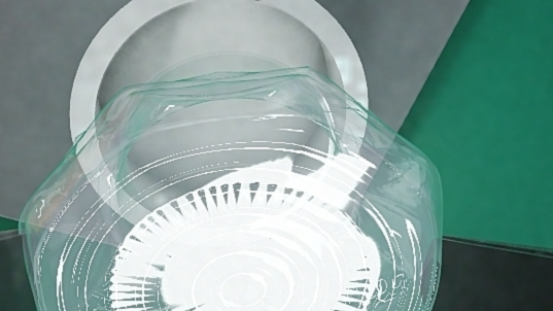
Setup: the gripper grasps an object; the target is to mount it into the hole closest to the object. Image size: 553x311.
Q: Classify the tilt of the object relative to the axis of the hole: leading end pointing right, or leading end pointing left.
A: Right

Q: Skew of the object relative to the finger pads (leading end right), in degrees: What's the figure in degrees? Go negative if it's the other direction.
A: -1

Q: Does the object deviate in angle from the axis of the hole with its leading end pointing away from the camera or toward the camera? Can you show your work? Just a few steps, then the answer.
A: Leading end at (229, 148)
30 mm back along its center line: (238, 245)
If it were straight, that would be at (250, 231)
The difference has a component of 11.0 px away from the camera
At about 5.16 px/mm, that's 11.0 / 5.16 = 2.1 mm
Its tail end leans asin(2.1 / 30) = 4° that way, so its leading end points toward the camera
=> Toward

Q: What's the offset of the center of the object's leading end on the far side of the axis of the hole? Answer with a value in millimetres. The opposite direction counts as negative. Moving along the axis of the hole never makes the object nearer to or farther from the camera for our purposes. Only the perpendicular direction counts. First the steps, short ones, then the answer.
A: Leading end at (229, 148), hole at (224, 122)
Gap along the axis ≈ 3.2 mm
Pushed straight in, it lands at (227, 140)
Its miss has a component of 19.0 px away from the camera
Scale that way ≈ 4.6 px/mm
Offset = 19.0 / 4.6 = 4.1 mm
=> +4.1

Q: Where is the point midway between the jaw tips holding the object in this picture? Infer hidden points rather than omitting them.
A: (231, 255)

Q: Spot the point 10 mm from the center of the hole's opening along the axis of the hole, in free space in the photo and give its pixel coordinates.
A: (230, 144)

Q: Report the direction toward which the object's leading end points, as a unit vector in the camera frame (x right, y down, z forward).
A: [-0.12, -0.56, 0.82]
